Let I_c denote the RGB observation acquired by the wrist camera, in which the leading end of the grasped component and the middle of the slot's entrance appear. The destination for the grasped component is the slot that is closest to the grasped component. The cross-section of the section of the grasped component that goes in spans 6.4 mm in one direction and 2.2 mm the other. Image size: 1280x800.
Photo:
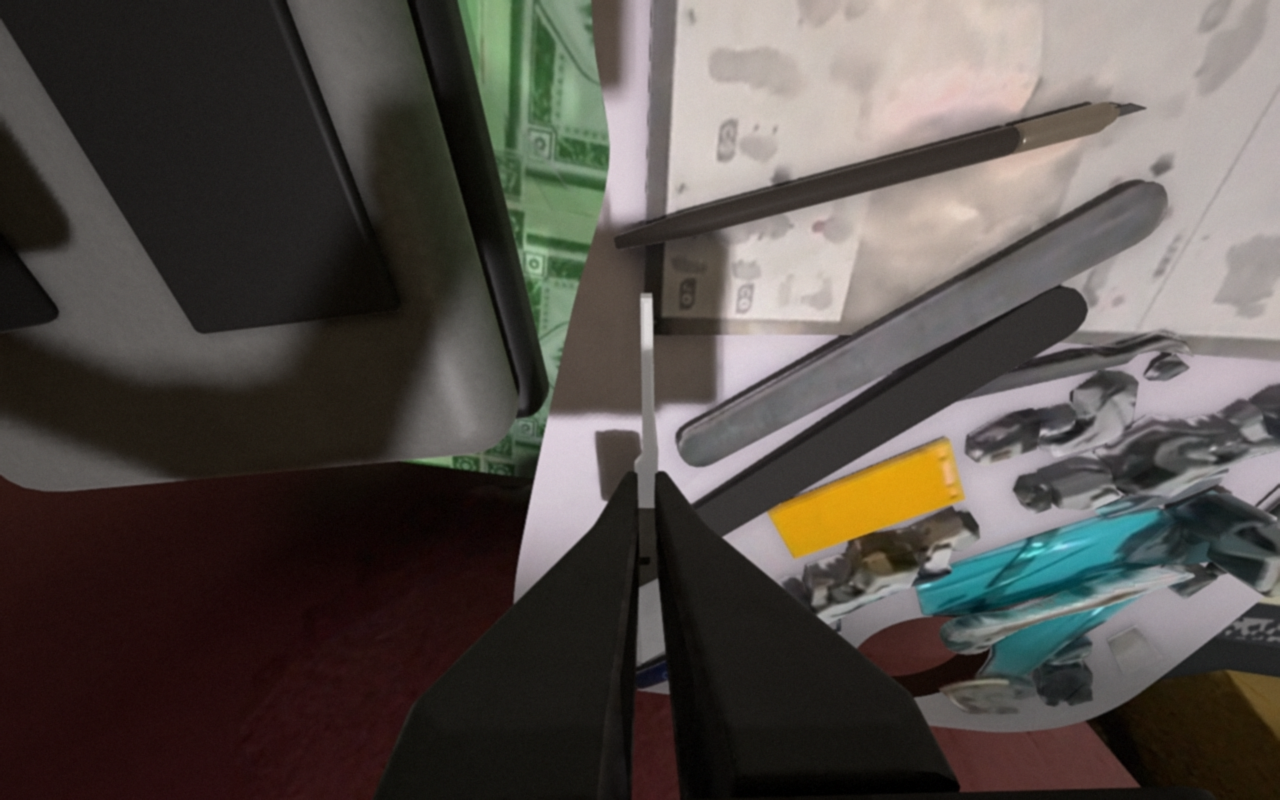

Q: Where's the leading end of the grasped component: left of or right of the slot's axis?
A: right

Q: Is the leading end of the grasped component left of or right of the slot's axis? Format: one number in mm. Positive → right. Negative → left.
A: +3.4

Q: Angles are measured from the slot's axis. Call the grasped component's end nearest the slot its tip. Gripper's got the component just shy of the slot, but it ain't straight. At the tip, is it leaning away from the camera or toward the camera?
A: Away

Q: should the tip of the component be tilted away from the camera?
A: no

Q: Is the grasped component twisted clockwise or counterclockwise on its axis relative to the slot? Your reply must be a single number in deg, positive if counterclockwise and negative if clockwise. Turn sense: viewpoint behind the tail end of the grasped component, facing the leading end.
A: 0

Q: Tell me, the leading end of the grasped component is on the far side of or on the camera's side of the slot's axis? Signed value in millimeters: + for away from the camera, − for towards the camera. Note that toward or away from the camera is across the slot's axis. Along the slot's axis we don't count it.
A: +0.1

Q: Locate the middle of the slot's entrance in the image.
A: (638, 560)

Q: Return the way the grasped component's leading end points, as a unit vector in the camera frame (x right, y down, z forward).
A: [0.03, 0.70, 0.71]

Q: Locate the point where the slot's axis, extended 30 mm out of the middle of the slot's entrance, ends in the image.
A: (633, 486)

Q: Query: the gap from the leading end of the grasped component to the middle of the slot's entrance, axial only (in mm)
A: 22.7 mm

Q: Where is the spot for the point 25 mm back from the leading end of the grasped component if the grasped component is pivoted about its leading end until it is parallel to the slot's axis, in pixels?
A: (643, 434)

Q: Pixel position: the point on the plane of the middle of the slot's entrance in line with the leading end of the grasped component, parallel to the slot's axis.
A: (648, 560)
